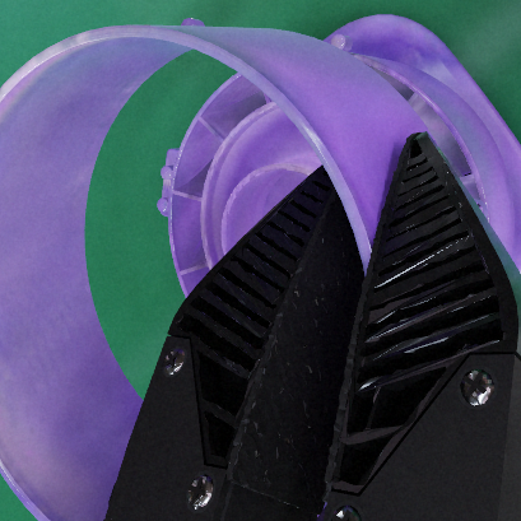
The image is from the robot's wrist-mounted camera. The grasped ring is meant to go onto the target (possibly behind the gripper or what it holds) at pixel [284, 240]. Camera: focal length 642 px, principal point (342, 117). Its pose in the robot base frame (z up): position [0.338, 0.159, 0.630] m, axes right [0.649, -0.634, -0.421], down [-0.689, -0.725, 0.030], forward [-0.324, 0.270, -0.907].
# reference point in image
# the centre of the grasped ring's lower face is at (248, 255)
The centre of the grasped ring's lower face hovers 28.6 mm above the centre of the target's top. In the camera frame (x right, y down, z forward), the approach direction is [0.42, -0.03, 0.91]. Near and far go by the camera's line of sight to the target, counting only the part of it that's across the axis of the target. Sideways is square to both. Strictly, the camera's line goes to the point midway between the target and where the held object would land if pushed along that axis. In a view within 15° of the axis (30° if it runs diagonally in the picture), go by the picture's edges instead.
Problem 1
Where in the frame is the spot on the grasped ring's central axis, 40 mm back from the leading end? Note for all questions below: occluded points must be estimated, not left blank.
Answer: (151, 294)
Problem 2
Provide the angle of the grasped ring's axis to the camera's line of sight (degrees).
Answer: 35°
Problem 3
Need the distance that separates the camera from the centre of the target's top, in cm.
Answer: 21.2 cm
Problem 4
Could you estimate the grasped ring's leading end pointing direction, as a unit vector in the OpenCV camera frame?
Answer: [0.41, -0.02, 0.91]
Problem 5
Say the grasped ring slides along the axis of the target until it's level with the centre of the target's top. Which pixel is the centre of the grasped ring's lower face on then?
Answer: (298, 235)
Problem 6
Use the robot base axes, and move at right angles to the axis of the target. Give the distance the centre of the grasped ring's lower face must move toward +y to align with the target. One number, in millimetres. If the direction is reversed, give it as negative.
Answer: +2
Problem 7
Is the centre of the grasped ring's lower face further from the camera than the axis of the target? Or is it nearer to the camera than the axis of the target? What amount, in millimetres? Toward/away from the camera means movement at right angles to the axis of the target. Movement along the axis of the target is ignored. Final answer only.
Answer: Nearer, 6 mm
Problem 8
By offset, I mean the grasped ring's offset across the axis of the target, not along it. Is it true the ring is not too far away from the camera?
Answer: Yes
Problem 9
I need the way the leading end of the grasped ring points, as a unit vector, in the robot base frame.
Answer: [-0.02, 0.00, -1.00]
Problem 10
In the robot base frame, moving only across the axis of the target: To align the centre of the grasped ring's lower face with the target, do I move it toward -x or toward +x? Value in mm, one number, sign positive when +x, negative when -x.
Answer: -5
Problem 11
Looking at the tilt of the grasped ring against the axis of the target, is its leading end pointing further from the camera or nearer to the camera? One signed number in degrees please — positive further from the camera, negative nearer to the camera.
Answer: +1
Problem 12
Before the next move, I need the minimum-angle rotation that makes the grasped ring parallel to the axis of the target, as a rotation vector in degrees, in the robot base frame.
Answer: [0, -1, 0]
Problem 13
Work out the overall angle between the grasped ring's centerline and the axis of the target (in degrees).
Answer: 1°
